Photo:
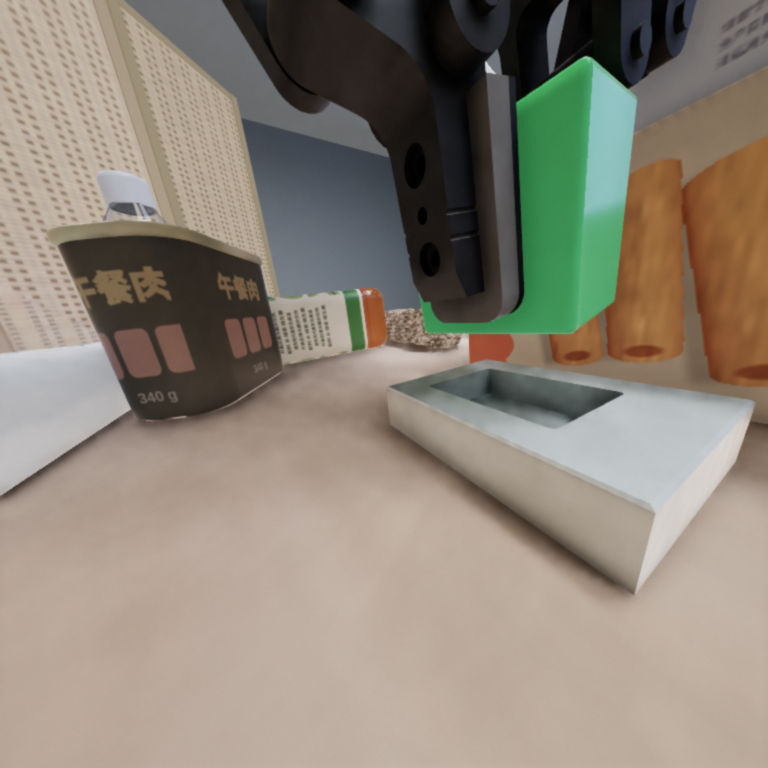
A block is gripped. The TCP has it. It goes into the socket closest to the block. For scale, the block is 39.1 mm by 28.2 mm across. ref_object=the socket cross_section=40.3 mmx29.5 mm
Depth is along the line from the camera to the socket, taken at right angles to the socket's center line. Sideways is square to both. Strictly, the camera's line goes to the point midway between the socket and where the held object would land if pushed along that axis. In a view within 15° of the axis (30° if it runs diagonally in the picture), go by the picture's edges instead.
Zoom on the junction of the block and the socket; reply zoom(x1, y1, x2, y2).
zoom(340, 220, 680, 560)
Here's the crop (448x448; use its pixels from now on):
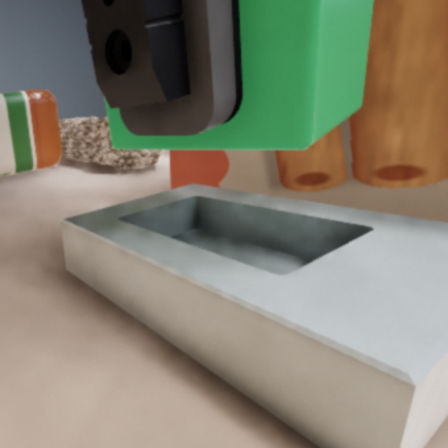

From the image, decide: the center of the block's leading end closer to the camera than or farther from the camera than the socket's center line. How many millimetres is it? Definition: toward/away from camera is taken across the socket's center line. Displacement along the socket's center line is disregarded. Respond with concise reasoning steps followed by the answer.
Lower end at (223, 132), socket at (226, 222)
Gap along the axis ≈ 19.0 mm
Pushed straight in, it lands at (220, 217)
Its miss has a component of 4.6 px farther from the camera
Scale that way ≈ 1.44 px/mm
Offset = 4.6 / 1.44 = 3.2 mm
So: 3.2 mm farther

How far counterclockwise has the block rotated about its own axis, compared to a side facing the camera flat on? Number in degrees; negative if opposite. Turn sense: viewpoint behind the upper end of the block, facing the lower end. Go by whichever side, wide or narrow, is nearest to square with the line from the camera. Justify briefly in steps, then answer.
Across its lower end, its midline runs from (147, 135) to (340, 128)
Square to the camera, that would run from (131, 144) to (340, 117)
So it's rolled about 27° clockwise
So: -27

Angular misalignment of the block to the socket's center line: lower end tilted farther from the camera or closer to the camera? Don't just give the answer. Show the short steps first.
If it were straight, the block would be seen about 84° from end-on
It's seen about 78° from end-on
Its upper end leans 84 - 78 = 6° closer to the camera, so its lower end points farther from the camera
So: farther

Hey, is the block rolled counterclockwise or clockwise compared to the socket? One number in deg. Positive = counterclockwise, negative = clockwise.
10

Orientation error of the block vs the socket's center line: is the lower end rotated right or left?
right

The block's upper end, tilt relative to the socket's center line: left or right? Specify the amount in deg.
4 deg left
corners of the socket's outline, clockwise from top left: (115, 218), (196, 194), (376, 228), (284, 277)
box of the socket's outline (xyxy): [115, 194, 376, 277]
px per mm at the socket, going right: 5.1
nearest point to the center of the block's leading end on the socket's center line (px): (230, 134)
